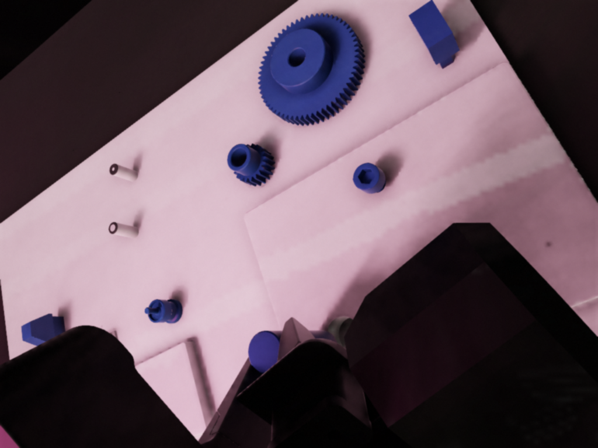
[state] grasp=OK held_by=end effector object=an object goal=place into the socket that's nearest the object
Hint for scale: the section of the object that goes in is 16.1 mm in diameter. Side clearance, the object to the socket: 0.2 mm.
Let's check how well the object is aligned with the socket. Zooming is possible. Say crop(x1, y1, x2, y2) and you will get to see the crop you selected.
crop(210, 270, 360, 420)
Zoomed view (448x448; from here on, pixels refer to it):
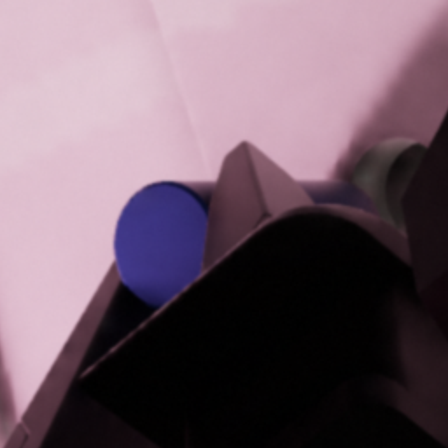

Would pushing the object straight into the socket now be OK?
No. Shift the object 5.2 mm up in the image and 9.5 mm toward the camera. Then slide it straight in.
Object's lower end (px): (337, 232)
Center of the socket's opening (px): (399, 193)
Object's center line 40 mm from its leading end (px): (200, 242)
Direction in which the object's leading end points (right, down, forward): [0.49, 0.18, 0.85]
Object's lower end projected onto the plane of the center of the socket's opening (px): (347, 231)
